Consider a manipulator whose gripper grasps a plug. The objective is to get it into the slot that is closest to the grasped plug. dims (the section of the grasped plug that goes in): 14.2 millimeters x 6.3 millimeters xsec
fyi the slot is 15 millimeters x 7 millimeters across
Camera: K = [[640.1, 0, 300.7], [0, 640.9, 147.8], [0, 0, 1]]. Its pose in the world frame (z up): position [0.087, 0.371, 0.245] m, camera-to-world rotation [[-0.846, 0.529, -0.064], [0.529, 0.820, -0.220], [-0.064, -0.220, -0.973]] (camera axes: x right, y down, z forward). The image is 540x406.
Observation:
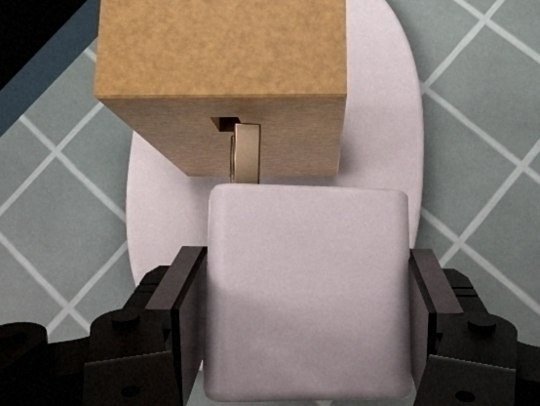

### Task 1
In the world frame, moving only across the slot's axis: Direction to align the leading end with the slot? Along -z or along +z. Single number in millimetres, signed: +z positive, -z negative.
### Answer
-7.8
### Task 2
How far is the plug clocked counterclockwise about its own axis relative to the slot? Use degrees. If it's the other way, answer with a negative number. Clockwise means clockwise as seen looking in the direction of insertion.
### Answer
-12
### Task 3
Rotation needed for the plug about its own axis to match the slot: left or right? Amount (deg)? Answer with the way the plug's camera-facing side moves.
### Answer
12° left
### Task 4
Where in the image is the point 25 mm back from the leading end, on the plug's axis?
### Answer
[242, 232]
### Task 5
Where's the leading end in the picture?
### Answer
[245, 130]
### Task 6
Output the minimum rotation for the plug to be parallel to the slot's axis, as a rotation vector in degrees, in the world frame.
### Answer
[0, 0, 0]
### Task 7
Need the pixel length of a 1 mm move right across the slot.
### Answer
3.9
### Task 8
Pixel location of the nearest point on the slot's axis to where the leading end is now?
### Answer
[227, 137]
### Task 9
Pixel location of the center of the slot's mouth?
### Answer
[228, 124]
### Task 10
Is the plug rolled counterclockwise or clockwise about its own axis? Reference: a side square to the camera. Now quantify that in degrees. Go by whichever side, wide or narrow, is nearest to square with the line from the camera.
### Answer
4° clockwise
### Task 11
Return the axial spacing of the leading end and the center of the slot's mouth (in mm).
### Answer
3.5
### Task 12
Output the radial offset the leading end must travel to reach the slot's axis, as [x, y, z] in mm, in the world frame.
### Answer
[4.9, -3.1, -7.8]
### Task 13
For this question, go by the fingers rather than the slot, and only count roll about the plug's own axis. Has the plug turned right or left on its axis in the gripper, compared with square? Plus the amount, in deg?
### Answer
11° right
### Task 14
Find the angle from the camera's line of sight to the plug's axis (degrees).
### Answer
76
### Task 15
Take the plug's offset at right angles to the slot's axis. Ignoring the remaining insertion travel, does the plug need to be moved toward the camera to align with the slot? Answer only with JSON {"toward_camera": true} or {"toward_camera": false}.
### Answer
{"toward_camera": false}
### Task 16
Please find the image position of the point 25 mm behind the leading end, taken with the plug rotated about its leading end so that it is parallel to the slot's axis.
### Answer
[243, 232]
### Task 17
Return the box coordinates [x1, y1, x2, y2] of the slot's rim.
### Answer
[209, 117, 245, 131]
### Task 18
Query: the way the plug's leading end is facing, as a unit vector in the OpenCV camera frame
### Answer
[0.01, -0.98, 0.22]
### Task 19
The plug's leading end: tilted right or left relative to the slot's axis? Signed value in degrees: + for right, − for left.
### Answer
0
